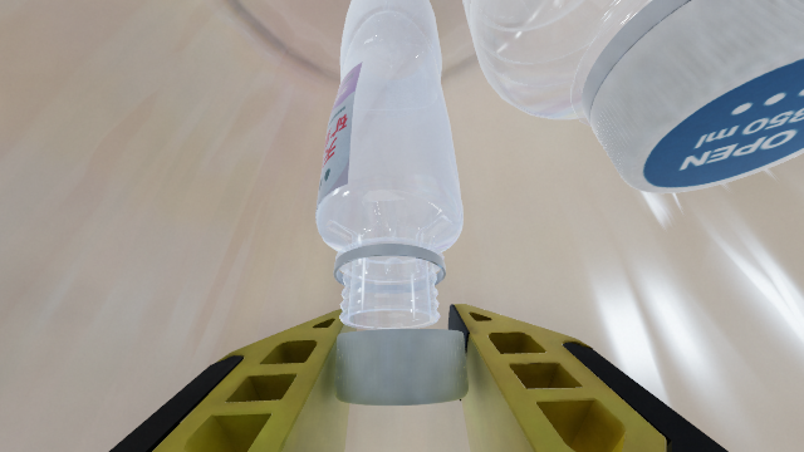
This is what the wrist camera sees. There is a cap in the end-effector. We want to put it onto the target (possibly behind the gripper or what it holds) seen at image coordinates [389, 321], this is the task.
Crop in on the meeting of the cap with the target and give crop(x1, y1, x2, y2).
crop(310, 240, 500, 430)
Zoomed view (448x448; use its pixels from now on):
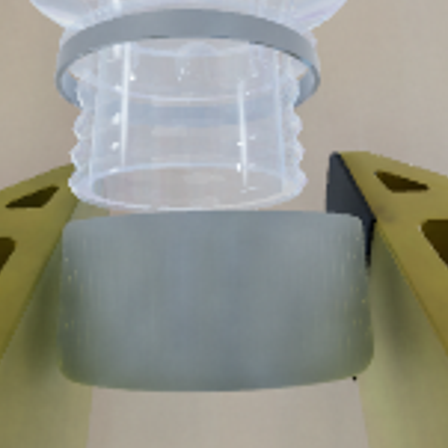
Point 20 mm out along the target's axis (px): [186, 392]
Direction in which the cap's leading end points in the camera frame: [-0.02, -0.89, 0.45]
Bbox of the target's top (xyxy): [66, 164, 306, 214]
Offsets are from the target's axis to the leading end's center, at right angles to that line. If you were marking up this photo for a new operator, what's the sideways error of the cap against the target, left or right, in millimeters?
Right, 3 mm
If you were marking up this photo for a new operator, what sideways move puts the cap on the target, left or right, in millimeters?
Left, 3 mm
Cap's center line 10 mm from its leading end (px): [214, 320]
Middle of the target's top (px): [187, 193]
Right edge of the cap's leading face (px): [357, 222]
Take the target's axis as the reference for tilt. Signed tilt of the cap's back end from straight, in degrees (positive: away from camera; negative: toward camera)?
+4.2°
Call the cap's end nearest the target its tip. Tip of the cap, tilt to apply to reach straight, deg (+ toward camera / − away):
-4.2°
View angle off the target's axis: 78.9°
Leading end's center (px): [213, 225]
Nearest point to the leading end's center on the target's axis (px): [187, 224]
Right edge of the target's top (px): [306, 191]
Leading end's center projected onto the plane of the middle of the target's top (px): [212, 194]
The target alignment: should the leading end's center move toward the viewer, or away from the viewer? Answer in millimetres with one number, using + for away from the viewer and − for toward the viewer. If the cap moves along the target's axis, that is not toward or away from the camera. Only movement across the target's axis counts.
-1
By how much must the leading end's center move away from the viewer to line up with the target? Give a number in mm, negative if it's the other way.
-1
